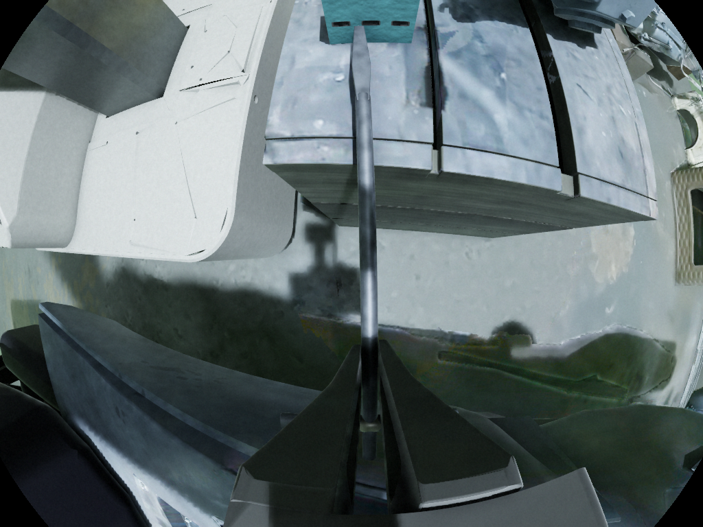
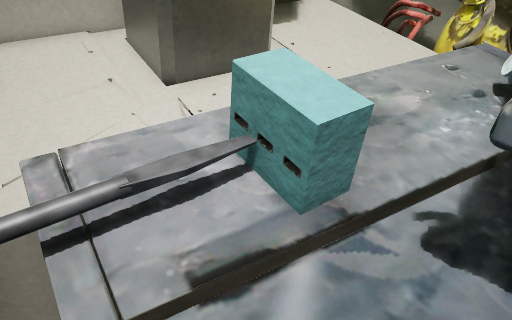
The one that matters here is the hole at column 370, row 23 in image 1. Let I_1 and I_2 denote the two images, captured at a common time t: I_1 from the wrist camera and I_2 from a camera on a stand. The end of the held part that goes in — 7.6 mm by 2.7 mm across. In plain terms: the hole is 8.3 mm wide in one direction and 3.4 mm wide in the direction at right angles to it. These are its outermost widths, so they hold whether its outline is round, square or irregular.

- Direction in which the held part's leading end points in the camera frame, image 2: [0.81, -0.32, 0.50]
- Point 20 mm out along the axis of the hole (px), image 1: x=372, y=48
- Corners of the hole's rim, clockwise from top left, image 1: x=362, y=20, x=379, y=20, x=378, y=25, x=362, y=25
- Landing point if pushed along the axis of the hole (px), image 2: x=254, y=137
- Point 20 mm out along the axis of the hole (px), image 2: x=217, y=160
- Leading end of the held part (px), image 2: x=253, y=138

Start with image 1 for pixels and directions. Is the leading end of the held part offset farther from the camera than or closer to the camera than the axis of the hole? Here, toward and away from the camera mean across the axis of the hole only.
Farther
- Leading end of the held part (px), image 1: x=359, y=26
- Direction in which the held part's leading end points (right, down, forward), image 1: [-0.02, -1.00, -0.03]
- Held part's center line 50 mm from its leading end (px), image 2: x=122, y=185
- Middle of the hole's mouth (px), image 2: x=265, y=142
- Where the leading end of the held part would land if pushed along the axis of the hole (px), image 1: x=359, y=25
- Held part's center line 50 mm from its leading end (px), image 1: x=363, y=99

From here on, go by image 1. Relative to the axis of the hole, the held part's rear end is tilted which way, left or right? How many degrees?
0°

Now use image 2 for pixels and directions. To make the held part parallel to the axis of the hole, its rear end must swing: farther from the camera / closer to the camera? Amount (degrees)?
Farther, 1°

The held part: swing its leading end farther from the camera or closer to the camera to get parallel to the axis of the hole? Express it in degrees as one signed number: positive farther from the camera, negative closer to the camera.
-1

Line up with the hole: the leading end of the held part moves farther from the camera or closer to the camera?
Closer

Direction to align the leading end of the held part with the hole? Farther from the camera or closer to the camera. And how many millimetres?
Closer, 6 mm
